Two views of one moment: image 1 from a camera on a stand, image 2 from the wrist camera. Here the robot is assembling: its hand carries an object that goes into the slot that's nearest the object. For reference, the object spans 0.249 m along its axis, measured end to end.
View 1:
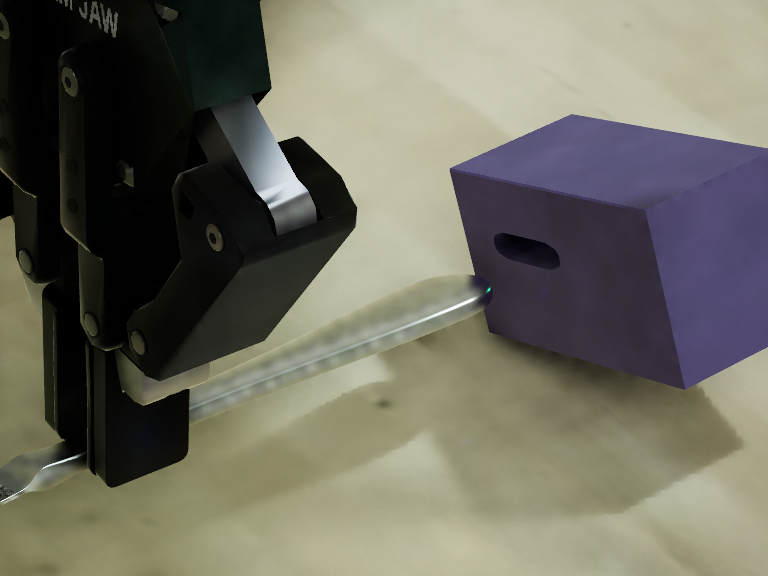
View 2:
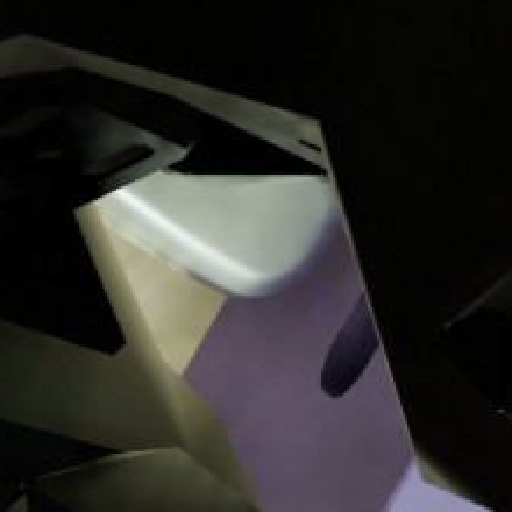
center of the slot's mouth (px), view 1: (526, 251)
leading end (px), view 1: (481, 282)
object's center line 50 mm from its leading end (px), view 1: (303, 358)
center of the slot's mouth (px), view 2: (374, 312)
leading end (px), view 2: (326, 237)
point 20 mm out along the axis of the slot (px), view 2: (280, 266)
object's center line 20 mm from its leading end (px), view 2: (231, 190)
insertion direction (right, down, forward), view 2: [0.71, 0.43, 0.55]
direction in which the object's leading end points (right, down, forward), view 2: [0.70, 0.41, 0.58]
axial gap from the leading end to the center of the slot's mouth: 10.5 mm
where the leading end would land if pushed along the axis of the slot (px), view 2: (372, 261)
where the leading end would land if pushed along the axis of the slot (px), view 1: (516, 265)
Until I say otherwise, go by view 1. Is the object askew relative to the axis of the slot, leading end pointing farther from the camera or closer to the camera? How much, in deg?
farther, 1 deg
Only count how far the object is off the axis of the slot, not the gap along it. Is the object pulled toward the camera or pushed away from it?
pushed
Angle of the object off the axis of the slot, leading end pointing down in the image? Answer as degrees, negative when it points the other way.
2
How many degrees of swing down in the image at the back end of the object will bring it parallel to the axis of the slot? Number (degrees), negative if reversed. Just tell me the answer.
2
